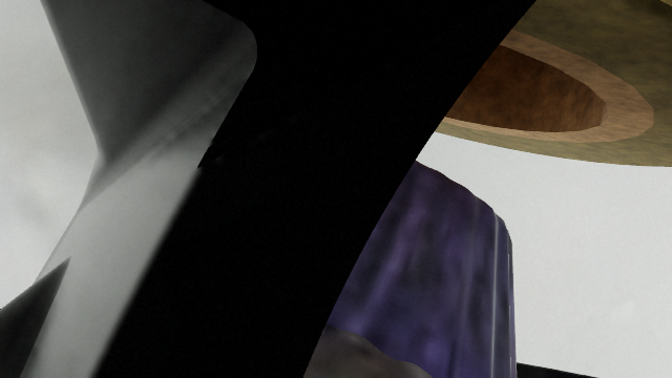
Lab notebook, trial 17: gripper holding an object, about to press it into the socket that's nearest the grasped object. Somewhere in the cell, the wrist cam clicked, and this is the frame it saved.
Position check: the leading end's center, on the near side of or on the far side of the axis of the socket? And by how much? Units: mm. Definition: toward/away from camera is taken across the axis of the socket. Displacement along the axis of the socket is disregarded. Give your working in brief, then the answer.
Leading end at x=401, y=187, socket at x=434, y=81
Gap along the axis ≈ 14.6 mm
Pushed straight in, it lands at x=433, y=76
Its miss has a component of 4.7 px to the near side
Scale that way ≈ 1.91 px/mm
Offset = 4.7 / 1.91 = 2.5 mm
=> 2.5 mm to the near side
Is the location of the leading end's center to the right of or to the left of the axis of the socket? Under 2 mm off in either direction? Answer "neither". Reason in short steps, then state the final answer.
Leading end at x=401, y=187, socket at x=434, y=81
Gap along the axis ≈ 14.6 mm
Pushed straight in, it lands at x=433, y=76
Its miss has a component of 2.9 px left
Scale that way ≈ 7.82 px/mm
Offset = 2.9 / 7.82 = 0.4 mm
=> neither
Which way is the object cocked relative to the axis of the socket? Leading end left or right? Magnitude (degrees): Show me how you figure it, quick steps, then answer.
Leading end at x=401, y=187
20 mm back along its center line: x=332, y=334
If it were straight, that would be at x=356, y=340
The difference has a component of 24.0 px left
At about 8.22 px/mm, that's 24.0 / 8.22 = 2.9 mm
Its back end leans asin(2.9 / 20) = 8° that way, so its leading end points right
=> 8° right
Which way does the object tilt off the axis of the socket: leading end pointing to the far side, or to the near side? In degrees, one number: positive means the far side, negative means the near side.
+11
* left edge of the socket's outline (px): x=278, y=40
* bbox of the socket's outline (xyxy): [275, 12, 609, 132]
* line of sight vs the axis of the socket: 76°
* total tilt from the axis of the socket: 14°
